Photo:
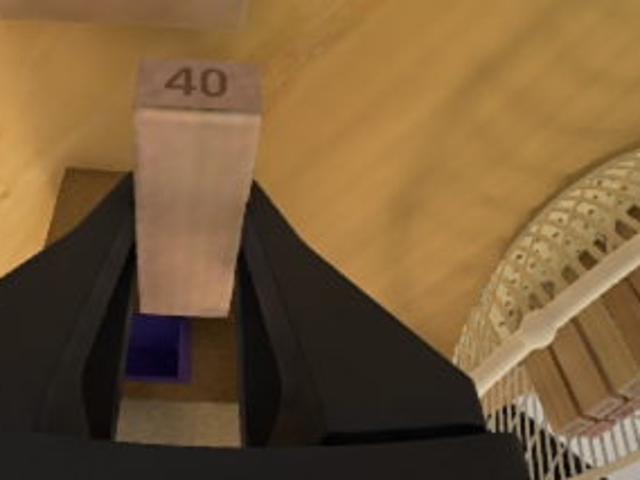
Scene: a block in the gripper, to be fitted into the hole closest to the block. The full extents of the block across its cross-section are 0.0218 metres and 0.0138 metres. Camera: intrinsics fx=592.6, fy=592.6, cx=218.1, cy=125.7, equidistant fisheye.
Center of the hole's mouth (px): (129, 344)
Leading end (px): (184, 293)
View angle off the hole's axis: 35 degrees
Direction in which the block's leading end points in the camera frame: [-0.08, 0.75, 0.66]
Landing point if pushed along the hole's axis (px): (182, 309)
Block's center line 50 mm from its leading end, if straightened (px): (203, 129)
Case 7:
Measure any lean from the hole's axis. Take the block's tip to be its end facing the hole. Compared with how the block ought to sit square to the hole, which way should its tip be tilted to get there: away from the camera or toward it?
Toward it
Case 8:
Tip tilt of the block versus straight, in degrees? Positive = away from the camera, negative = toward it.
+8°
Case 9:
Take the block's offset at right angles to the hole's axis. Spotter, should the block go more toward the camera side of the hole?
Yes
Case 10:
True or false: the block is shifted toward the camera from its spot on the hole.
False
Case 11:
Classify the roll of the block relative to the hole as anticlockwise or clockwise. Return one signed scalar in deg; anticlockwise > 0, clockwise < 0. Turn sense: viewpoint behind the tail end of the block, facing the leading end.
0
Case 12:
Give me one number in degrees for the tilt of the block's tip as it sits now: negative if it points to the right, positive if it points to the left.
-2°
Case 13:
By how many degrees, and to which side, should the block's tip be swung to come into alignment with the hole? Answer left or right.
2 degrees, left
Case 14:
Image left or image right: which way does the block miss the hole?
Image right
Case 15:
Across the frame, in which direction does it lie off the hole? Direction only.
right
